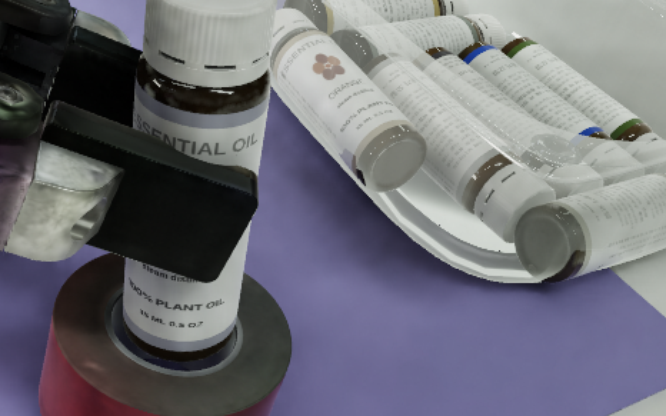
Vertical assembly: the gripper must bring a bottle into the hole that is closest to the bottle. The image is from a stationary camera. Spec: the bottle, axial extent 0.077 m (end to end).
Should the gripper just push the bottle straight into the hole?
No. Swing the bottle's top 6.7° to the right, pivoting on its lower end. Move the bottle 1 mm to the left and 2 mm further from the camera. Then guide it straight in.
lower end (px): (178, 325)
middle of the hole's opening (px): (174, 324)
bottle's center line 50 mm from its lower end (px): (199, 122)
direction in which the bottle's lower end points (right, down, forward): [-0.14, 0.77, 0.62]
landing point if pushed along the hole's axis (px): (176, 332)
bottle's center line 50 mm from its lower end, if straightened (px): (231, 128)
